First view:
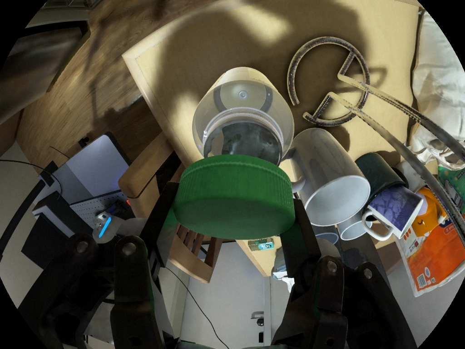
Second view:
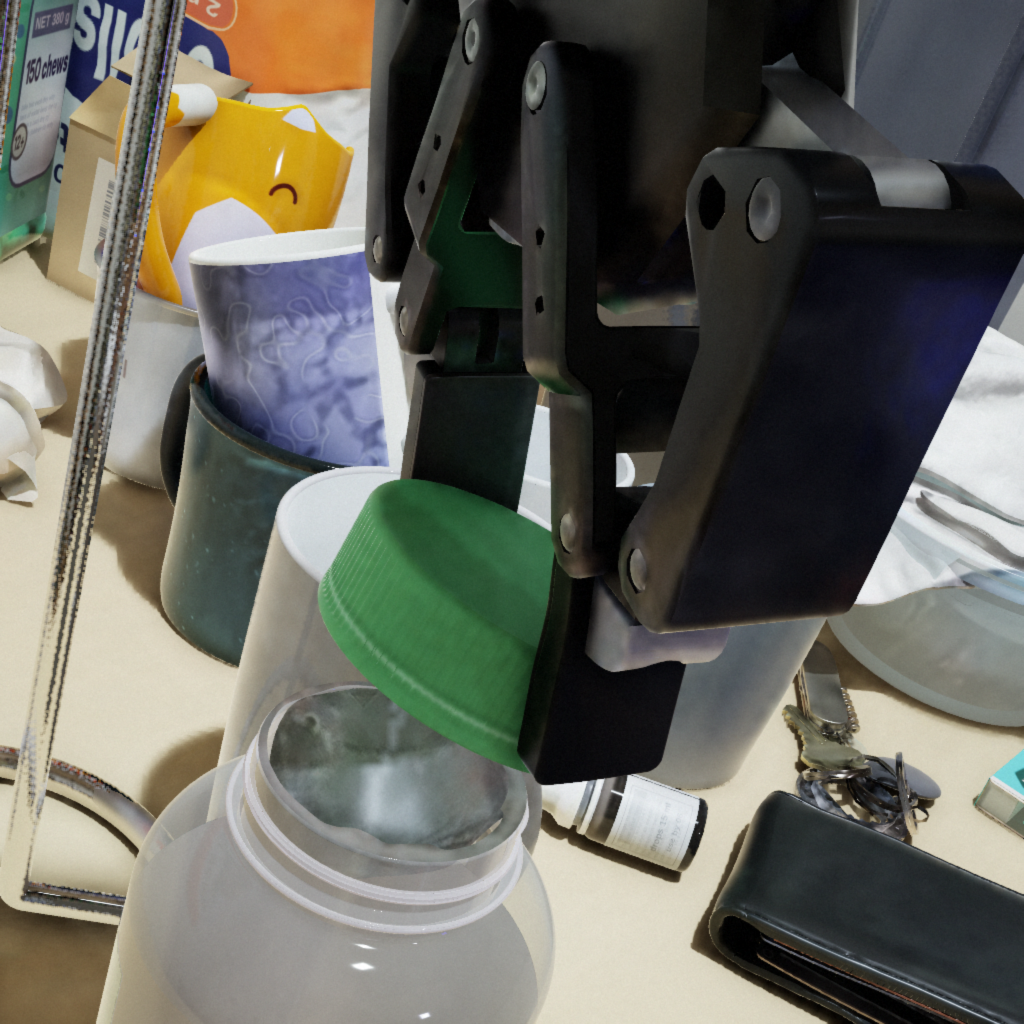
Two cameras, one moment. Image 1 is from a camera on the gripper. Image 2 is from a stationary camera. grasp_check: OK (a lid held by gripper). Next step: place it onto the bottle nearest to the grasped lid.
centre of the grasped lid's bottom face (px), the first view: (235, 191)
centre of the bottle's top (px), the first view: (242, 156)
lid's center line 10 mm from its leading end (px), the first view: (234, 208)
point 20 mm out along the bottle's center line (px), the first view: (242, 177)
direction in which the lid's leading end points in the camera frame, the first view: [0.07, -0.81, 0.58]
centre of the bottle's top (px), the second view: (395, 764)
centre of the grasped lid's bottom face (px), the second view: (473, 666)
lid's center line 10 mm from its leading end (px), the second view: (502, 618)
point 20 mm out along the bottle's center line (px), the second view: (424, 672)
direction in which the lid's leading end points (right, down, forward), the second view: [-0.49, 0.82, 0.29]
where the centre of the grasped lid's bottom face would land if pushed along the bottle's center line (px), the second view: (437, 773)
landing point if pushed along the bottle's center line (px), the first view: (237, 164)
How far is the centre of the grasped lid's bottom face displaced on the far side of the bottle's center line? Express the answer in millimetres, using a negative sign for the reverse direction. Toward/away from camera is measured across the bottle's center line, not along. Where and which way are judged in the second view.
2
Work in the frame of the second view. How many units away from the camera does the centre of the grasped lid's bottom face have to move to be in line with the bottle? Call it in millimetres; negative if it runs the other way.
-2
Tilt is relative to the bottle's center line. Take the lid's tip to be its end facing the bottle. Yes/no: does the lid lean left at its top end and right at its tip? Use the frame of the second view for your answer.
no
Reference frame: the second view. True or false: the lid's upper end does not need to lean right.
true
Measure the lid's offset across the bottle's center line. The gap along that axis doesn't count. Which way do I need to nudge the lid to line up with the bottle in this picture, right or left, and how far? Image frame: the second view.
Left, 7 mm
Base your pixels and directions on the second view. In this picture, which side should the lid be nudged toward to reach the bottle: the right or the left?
It should be nudged toward the left.
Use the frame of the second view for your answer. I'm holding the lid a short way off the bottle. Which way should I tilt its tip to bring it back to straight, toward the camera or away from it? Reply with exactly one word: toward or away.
away
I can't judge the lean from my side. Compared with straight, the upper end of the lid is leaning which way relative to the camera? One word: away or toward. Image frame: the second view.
away
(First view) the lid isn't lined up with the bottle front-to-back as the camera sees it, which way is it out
back, away from the camera
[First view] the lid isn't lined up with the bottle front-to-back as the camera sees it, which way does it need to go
forward, toward the camera
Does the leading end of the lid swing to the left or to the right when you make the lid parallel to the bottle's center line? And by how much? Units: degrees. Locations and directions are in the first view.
1° left
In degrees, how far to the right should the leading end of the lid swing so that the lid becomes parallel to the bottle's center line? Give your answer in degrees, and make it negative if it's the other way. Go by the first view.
-1
